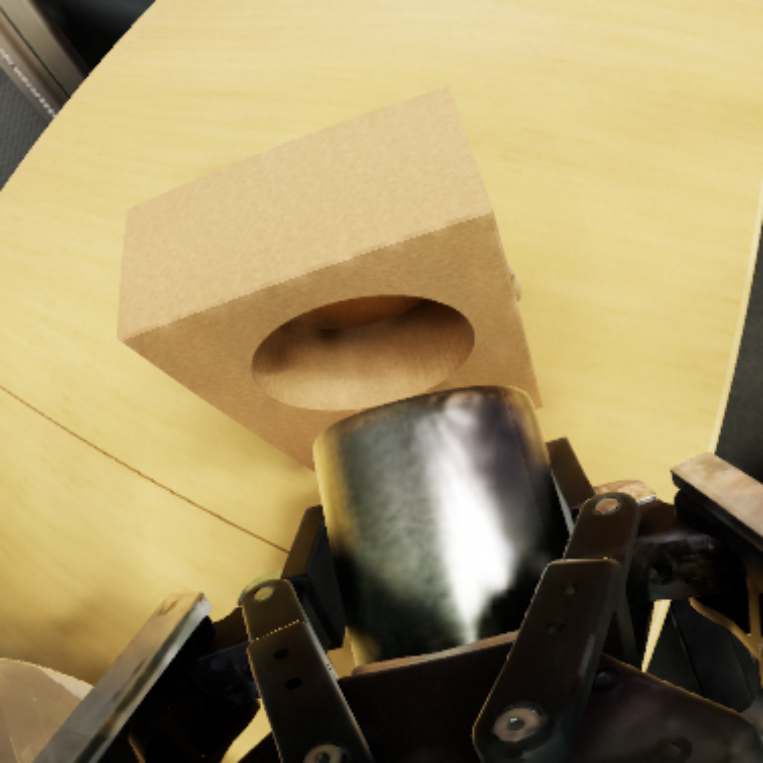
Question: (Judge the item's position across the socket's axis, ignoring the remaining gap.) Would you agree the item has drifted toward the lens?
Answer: No
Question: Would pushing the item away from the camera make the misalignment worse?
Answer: Yes
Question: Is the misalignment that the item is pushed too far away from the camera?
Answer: Yes
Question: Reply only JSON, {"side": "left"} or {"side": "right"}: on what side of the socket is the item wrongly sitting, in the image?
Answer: {"side": "right"}
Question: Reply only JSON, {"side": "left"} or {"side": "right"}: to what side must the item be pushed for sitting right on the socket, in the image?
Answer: {"side": "left"}
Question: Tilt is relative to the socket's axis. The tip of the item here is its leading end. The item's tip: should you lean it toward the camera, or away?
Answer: away
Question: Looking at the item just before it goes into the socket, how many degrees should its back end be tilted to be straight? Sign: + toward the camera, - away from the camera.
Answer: +11°
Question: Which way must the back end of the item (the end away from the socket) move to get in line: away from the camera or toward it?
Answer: Toward it
